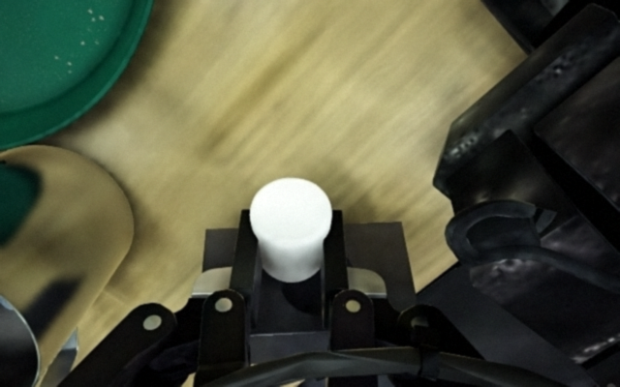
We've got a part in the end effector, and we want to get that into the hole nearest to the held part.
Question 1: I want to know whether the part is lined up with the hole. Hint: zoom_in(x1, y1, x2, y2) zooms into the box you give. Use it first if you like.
zoom_in(190, 160, 390, 360)
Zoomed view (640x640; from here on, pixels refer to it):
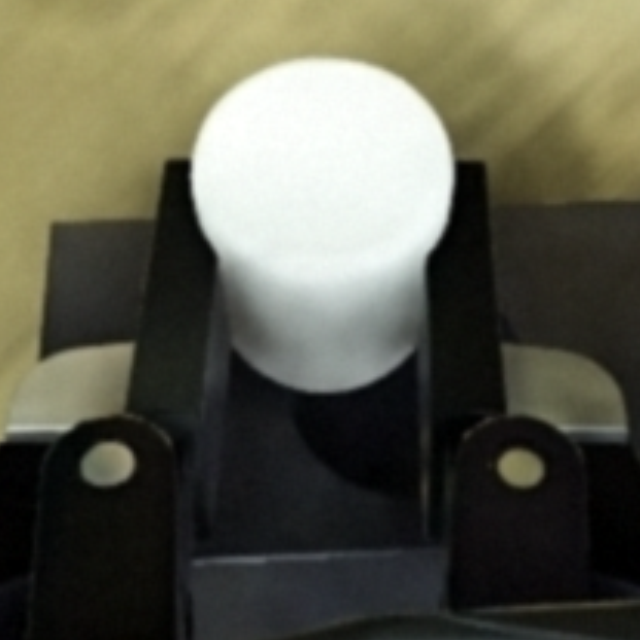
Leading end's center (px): (325, 297)
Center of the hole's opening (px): (406, 376)
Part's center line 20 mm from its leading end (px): (323, 215)
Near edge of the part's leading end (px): (322, 397)
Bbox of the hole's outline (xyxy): [283, 268, 528, 495]
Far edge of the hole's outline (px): (405, 267)
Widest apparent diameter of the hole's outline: 245 px
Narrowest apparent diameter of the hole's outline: 226 px
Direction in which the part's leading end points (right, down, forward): [-0.02, 0.57, 0.82]
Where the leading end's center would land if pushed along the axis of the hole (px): (326, 312)
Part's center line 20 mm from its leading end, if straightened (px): (322, 215)
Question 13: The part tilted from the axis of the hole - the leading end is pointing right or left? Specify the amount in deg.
0°
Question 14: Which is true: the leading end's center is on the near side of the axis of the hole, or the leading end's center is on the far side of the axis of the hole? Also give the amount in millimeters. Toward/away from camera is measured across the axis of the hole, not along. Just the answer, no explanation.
Far side, 9 mm
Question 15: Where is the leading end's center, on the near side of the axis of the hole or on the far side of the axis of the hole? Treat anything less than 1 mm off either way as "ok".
Far side
